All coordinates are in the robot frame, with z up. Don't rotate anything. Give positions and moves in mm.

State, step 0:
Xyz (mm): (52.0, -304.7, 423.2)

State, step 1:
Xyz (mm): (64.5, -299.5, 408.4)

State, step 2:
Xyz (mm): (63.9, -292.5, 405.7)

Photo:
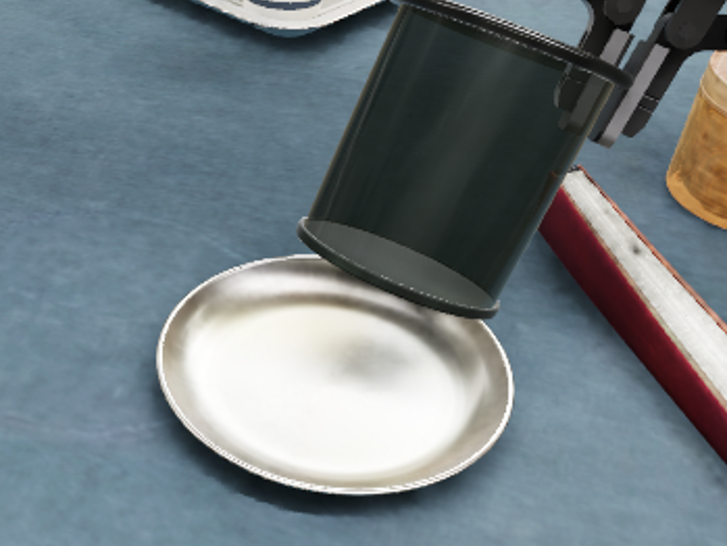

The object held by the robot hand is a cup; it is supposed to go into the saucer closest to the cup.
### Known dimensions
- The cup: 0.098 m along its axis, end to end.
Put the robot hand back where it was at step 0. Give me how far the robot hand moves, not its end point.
(-11.9, -12.2, 17.5)
